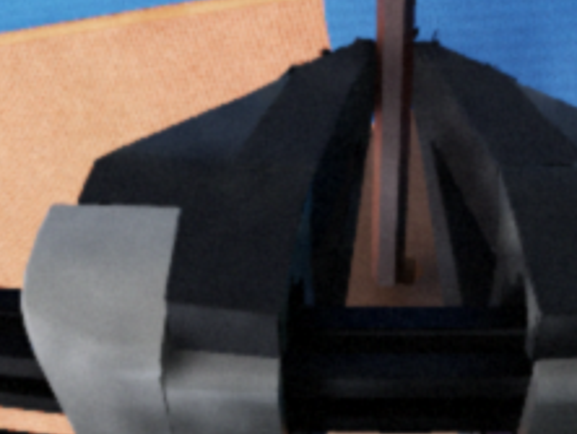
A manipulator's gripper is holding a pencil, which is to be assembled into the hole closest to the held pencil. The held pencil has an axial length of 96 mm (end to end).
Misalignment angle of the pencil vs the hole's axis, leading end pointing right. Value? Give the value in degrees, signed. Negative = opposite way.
1

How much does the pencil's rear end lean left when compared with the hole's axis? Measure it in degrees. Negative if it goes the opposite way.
1

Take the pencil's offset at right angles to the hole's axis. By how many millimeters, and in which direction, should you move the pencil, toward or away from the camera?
5.4 mm away from the camera

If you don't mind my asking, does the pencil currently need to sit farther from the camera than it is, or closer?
farther

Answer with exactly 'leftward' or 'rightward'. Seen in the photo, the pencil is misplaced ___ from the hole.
leftward
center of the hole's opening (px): [402, 270]
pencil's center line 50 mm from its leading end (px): [395, 74]
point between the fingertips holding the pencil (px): [394, 64]
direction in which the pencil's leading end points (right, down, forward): [-0.01, 0.89, 0.45]
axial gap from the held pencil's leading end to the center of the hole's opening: 2.3 mm
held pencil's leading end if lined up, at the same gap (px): [402, 262]
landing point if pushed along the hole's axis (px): [386, 286]
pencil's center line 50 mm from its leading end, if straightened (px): [398, 72]
